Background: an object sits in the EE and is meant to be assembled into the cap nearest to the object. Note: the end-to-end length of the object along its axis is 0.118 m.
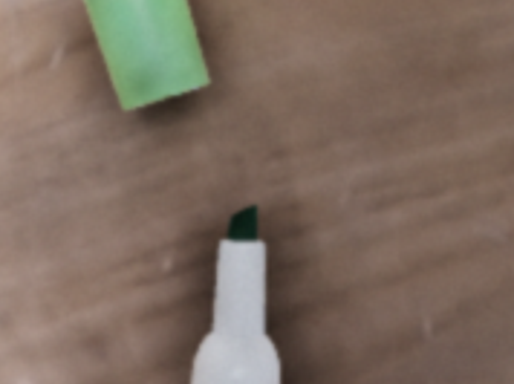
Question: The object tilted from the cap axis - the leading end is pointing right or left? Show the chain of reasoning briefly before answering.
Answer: Leading end at (248, 204)
20 mm back along its center line: (243, 316)
If it were straight, that would be at (280, 309)
The difference has a component of 37.1 px left
At about 5.55 px/mm, that's 37.1 / 5.55 = 6.7 mm
Its rear end leans asin(6.7 / 20) = 20° that way, so its leading end points right
Final answer: Right

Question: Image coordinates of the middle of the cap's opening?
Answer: (166, 97)

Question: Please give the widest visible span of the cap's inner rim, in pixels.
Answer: 55 px

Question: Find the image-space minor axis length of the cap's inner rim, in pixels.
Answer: 1 px

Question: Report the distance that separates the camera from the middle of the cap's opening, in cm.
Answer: 14.3 cm

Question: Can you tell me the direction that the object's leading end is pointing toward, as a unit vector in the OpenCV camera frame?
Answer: [0.04, -0.97, -0.23]

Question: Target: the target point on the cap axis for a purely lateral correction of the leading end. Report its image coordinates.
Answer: (204, 217)

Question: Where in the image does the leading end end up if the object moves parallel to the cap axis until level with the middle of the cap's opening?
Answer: (211, 83)
